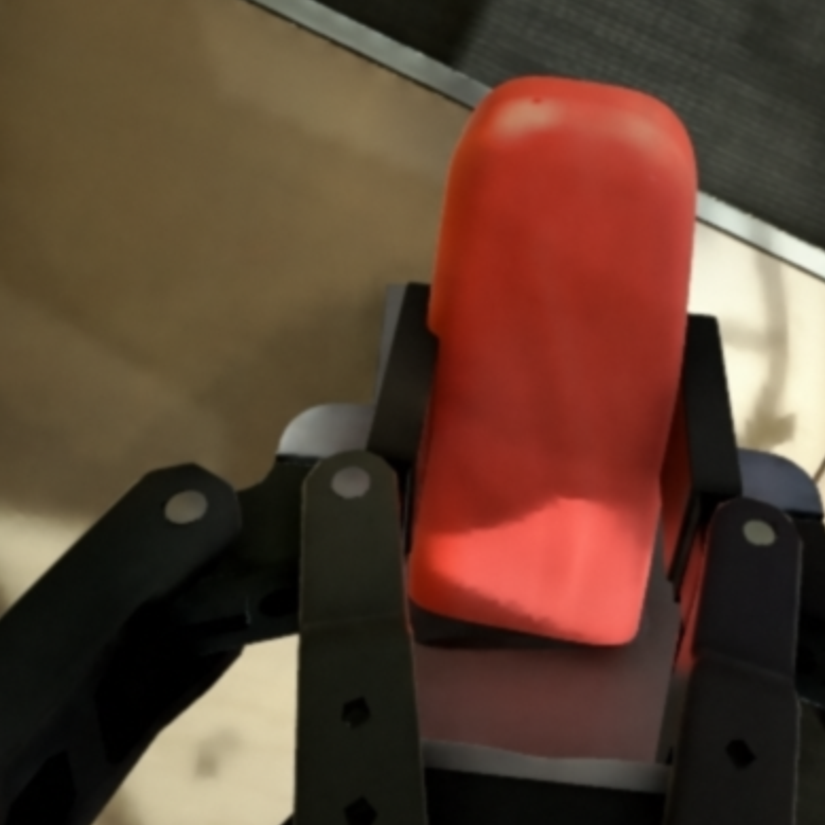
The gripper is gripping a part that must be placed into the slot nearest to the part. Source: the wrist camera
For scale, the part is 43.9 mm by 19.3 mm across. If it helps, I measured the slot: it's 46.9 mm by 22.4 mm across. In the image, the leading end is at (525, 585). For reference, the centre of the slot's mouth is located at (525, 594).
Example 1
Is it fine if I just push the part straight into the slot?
No. Roll the part 12° anticlockwise, as seen from its tail end. Then slide it straight in.

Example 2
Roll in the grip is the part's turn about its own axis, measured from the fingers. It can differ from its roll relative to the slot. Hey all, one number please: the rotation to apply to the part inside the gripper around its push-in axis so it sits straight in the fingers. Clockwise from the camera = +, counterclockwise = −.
-6°

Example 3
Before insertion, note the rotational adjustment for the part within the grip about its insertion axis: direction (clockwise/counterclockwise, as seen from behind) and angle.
Counterclockwise, 6°
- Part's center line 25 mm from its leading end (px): (536, 495)
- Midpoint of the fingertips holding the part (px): (555, 337)
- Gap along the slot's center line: 3 mm
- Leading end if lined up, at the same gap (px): (526, 585)
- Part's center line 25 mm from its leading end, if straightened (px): (538, 495)
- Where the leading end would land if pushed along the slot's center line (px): (524, 595)
